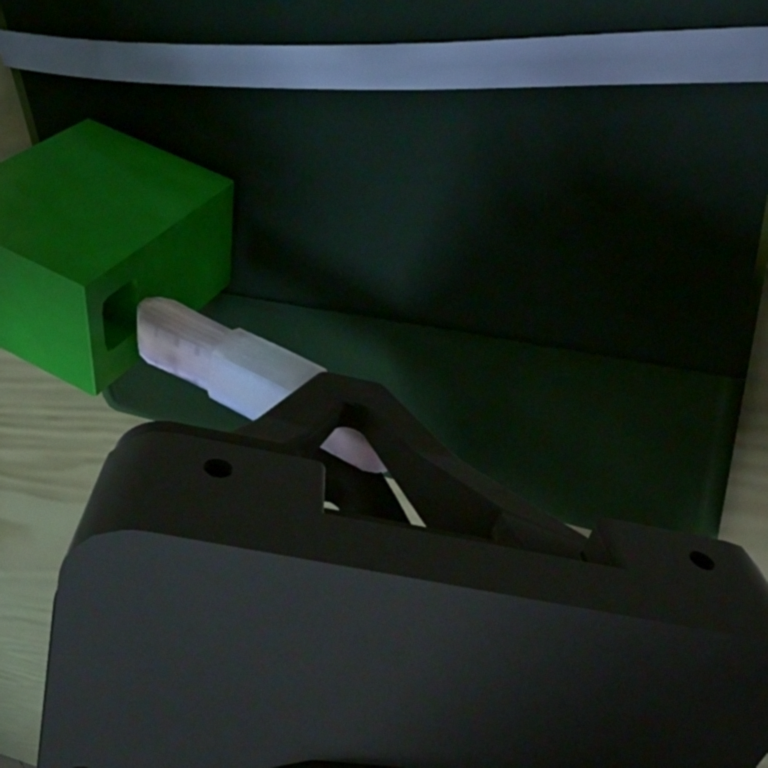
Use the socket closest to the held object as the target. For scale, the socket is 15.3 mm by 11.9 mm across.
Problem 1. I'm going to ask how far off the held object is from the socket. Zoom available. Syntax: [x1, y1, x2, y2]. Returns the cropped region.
[30, 220, 330, 520]
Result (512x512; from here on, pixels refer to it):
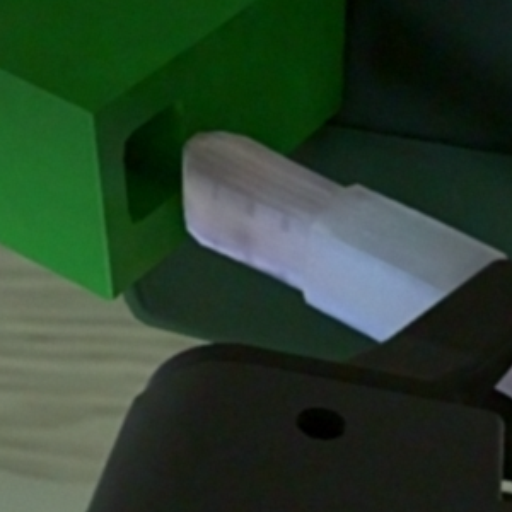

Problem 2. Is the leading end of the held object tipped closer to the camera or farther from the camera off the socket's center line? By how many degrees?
2° closer

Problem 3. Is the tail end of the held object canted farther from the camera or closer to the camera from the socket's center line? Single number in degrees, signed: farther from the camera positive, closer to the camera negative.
2

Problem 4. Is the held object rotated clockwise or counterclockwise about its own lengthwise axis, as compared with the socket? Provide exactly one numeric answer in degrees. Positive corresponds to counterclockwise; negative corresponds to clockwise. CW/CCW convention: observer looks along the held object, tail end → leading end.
-1

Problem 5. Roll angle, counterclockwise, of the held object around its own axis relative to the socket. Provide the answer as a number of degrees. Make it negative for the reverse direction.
-1

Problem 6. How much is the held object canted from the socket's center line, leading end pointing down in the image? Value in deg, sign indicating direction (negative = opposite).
0
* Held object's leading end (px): (192, 175)
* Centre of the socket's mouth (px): (156, 162)
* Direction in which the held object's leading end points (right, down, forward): [-0.89, -0.42, 0.19]
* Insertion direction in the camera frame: [-0.88, -0.41, 0.23]
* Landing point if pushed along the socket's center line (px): (158, 158)
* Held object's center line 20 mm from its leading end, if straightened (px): (321, 237)
